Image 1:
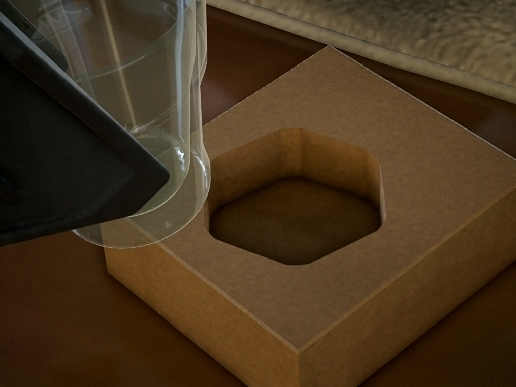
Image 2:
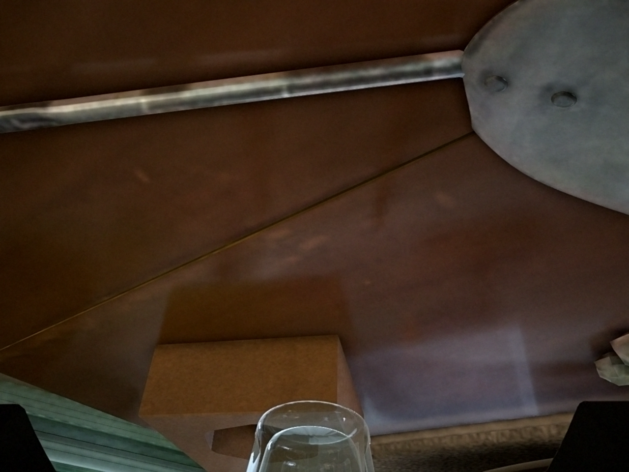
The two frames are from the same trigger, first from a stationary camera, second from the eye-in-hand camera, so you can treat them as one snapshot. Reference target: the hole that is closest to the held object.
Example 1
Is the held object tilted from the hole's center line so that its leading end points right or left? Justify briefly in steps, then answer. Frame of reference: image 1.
Leading end at [135, 193]
50 mm back along its center line: [87, 34]
If it were straight, that would be at [110, 23]
The difference has a component of 23.2 px left
At about 4.76 px/mm, that's 23.2 / 4.76 = 4.9 mm
Its back end leans asin(4.9 / 50) = 6° that way, so its leading end points right
So: Right
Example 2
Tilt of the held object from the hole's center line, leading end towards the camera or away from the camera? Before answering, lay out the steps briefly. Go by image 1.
Leading end at [135, 193]
50 mm back along its center line: [87, 34]
If it were straight, that would be at [110, 23]
The difference has a component of 7.5 px towards the camera
At about 2.93 px/mm, that's 7.5 / 2.93 = 2.6 mm
Its back end leans asin(2.6 / 50) = 3° that way, so its leading end points away from the camera
So: Away
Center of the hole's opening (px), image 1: [293, 193]
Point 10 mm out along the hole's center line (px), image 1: [292, 162]
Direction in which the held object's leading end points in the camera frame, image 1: [0.14, 0.67, 0.73]
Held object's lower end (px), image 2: [313, 424]
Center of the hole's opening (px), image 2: [262, 445]
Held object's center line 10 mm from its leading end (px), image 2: [311, 455]
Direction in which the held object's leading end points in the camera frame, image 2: [0.04, -0.70, 0.71]
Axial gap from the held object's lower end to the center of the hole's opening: 2.3 mm
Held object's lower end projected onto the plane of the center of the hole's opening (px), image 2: [313, 417]
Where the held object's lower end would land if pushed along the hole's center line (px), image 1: [136, 200]
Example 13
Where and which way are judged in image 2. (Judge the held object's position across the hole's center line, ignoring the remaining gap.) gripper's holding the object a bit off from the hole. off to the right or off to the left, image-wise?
to the right
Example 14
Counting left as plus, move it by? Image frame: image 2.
17.1 mm
